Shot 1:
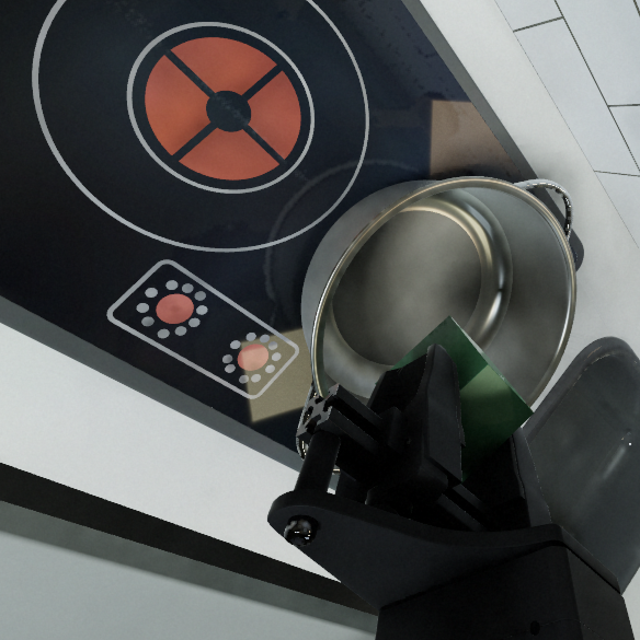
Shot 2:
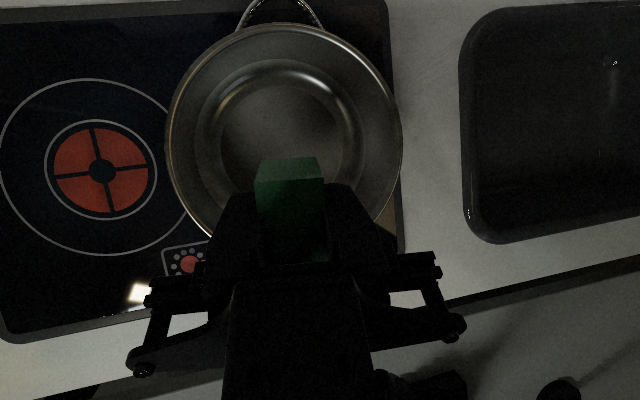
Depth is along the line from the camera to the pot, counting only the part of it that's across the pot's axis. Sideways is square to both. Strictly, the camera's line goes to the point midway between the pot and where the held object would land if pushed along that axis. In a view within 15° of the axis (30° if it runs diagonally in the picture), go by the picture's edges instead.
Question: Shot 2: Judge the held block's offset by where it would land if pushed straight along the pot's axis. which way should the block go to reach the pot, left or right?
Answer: right

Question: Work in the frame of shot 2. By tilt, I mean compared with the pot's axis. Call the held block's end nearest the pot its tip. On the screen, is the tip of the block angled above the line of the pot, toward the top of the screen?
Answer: Yes

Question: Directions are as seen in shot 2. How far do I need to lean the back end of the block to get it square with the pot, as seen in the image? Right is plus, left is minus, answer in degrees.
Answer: 6°

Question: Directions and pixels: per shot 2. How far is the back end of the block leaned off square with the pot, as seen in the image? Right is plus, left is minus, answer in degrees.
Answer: -6°

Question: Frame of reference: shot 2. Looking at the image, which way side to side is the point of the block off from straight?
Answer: Right

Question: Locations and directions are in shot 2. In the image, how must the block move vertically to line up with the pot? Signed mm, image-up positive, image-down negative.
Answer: +21 mm

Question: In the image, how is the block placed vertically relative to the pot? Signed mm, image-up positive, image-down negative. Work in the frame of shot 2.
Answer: -21 mm

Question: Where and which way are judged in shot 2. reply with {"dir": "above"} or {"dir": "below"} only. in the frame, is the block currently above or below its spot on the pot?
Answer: {"dir": "below"}
